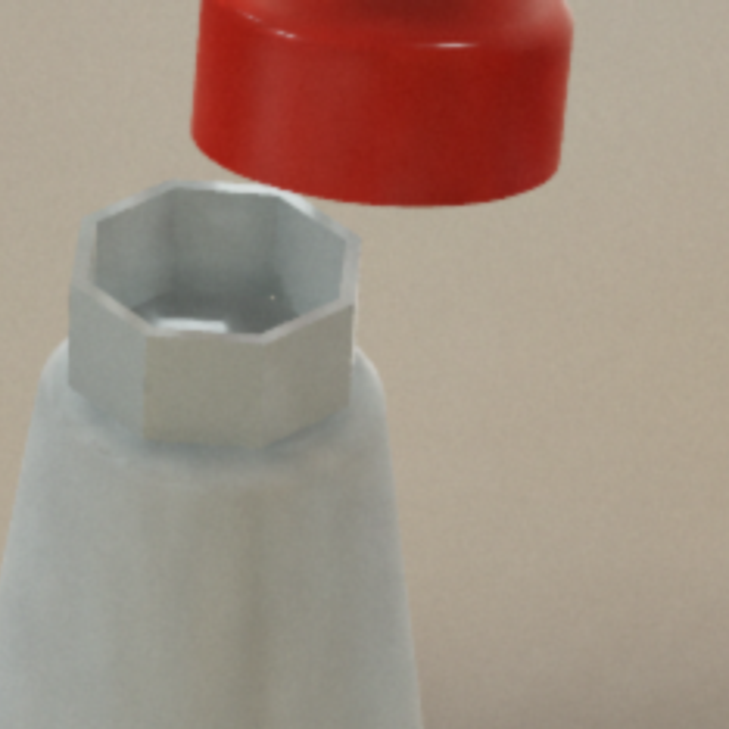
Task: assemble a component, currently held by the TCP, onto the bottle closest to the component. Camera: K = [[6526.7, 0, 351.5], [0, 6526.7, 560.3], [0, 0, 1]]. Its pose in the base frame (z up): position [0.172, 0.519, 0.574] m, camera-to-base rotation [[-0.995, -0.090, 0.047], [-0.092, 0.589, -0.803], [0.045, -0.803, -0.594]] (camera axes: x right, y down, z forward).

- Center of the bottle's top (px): [216, 260]
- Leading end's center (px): [375, 143]
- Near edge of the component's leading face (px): [376, 205]
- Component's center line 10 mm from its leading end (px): [385, 36]
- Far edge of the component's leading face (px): [374, 84]
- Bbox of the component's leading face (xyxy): [191, 83, 560, 207]
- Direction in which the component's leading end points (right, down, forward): [-0.08, 0.92, 0.38]
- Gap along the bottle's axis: 15.6 mm
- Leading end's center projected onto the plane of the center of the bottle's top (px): [367, 289]
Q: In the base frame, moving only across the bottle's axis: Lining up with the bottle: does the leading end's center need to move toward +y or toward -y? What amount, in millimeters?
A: 2.5 mm -y
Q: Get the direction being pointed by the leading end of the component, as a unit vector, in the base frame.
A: [0.02, 0.24, -0.97]
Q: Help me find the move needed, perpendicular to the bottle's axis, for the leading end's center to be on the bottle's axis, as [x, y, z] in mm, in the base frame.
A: [13.9, -2.5, 0.0]
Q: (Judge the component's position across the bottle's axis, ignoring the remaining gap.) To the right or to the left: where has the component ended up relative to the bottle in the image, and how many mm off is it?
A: To the right, 13.7 mm
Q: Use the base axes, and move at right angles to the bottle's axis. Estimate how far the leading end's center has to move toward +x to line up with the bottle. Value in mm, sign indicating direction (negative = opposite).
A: 13.9
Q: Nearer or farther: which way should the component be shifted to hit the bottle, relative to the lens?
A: Farther
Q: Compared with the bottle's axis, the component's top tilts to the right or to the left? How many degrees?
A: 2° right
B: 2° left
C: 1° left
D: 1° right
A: A
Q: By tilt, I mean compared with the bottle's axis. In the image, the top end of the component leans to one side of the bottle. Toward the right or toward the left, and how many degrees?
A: Toward the right, 2°
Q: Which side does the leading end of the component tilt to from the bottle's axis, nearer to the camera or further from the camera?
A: Nearer
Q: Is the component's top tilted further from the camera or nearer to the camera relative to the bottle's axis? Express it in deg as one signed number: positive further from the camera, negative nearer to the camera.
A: 14
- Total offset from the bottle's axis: 14.1 mm
